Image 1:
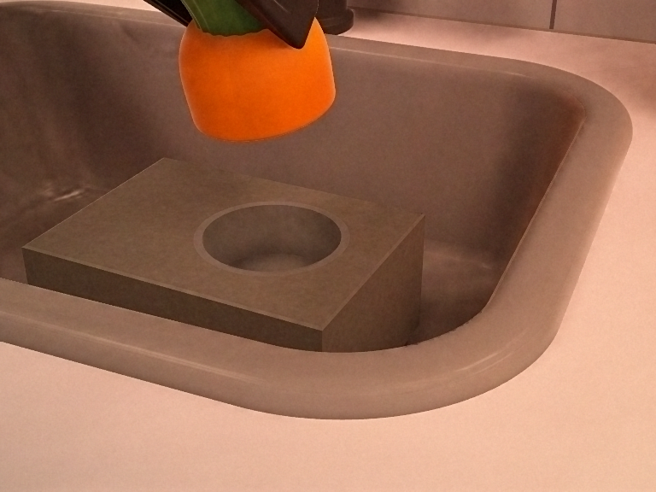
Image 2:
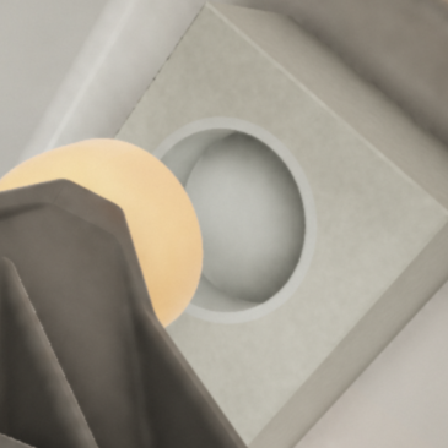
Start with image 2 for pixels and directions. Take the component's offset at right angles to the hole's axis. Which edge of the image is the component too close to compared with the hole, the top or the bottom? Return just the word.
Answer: bottom
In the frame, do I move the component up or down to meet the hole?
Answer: up
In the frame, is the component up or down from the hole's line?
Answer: It's down from the line in the frame.
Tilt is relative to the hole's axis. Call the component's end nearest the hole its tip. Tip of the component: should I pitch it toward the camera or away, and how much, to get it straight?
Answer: Toward, 3.5°
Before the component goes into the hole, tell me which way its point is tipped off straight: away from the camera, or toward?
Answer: Away
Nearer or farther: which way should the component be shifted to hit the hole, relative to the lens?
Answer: Nearer
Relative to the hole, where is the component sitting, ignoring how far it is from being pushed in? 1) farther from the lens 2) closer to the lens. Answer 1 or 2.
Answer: 1
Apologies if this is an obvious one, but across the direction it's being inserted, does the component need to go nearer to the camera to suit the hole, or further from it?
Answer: nearer
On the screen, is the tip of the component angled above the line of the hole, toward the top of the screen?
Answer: Yes
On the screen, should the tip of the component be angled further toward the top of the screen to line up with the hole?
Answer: No
